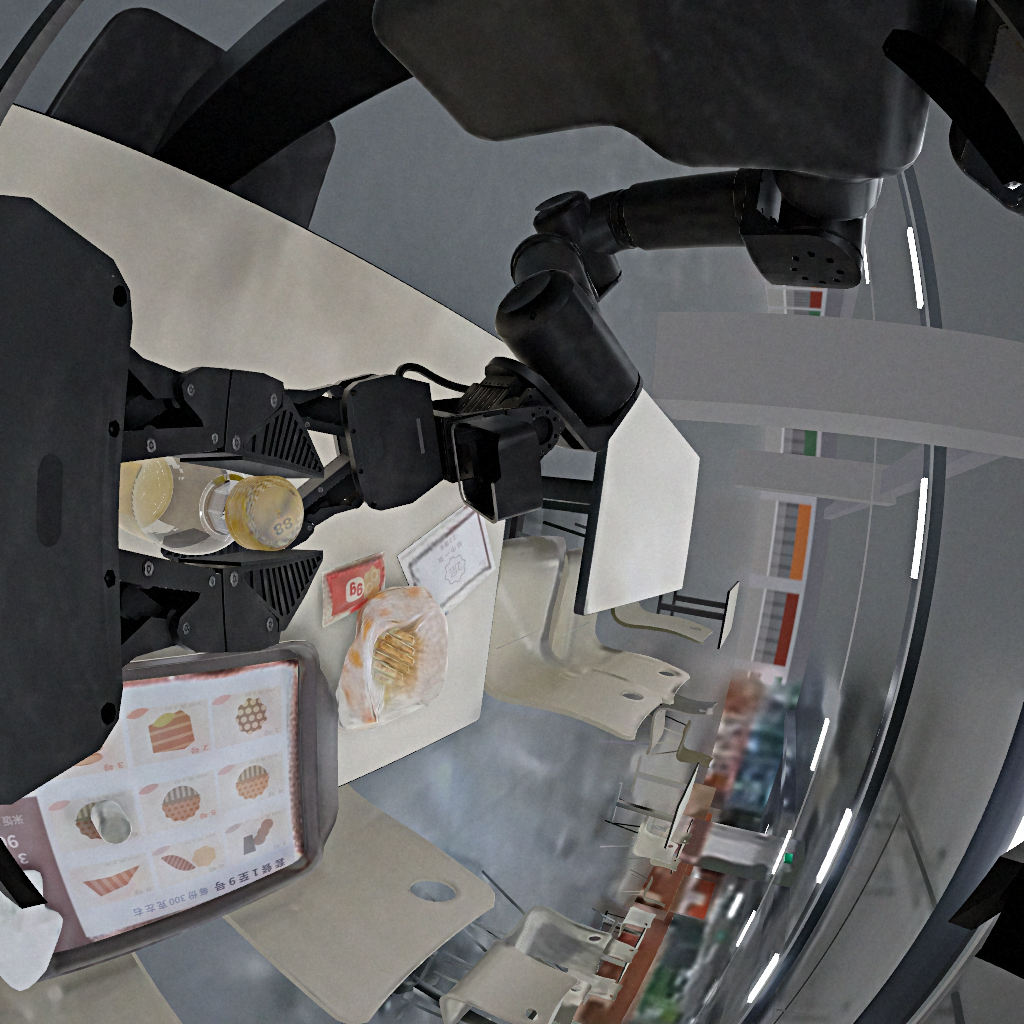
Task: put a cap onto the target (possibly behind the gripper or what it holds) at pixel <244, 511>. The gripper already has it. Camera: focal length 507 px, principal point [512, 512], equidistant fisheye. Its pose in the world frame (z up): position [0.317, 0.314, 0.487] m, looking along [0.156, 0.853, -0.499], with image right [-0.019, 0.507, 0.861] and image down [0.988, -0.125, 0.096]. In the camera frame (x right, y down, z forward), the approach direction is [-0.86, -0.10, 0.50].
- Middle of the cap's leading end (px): [254, 512]
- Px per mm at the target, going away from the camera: 1.9
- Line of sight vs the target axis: 30°
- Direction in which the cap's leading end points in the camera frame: [-0.88, -0.01, 0.48]
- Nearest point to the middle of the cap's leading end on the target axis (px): [259, 514]
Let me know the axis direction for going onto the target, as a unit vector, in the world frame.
[0.00, 0.00, -1.00]
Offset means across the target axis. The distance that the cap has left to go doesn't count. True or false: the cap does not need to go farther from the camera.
False
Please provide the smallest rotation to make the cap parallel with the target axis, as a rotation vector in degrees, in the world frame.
[2, 5, 0]
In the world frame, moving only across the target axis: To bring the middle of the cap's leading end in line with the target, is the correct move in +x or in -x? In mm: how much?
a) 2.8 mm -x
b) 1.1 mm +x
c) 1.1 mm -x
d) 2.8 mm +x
b
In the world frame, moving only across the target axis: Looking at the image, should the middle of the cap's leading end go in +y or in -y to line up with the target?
+y
